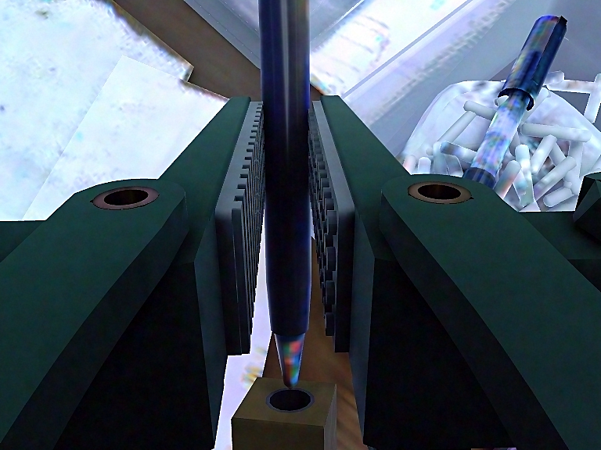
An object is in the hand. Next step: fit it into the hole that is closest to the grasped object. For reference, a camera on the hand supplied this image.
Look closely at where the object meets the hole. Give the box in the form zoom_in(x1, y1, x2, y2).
zoom_in(200, 270, 380, 450)
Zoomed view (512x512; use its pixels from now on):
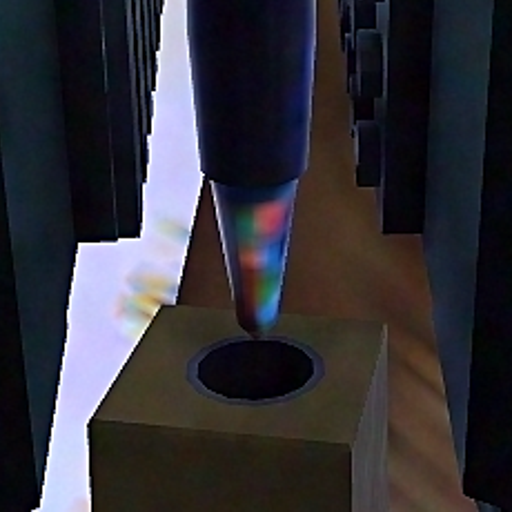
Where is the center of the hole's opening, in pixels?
(255, 368)
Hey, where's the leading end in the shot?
(256, 335)
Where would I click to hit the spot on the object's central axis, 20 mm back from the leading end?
(253, 148)
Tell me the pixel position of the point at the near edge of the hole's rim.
(256, 400)
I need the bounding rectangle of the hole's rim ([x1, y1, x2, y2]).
[197, 339, 313, 399]
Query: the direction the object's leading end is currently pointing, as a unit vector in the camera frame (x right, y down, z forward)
[0.01, 0.97, 0.24]
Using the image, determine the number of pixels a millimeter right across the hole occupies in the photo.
10.2
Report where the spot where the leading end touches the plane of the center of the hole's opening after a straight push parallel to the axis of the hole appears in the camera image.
(257, 359)
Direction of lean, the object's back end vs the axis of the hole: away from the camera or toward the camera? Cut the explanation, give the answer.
Toward
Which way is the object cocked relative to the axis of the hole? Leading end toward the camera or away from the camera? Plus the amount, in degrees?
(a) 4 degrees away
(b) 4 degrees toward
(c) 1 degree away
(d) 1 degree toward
a
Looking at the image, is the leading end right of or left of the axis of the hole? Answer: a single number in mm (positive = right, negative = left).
0.2
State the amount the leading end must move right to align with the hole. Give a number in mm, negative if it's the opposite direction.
-0.2
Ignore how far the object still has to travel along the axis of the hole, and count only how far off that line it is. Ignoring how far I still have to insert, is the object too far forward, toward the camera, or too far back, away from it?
It's too far back.
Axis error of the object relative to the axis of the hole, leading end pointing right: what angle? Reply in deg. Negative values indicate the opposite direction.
0
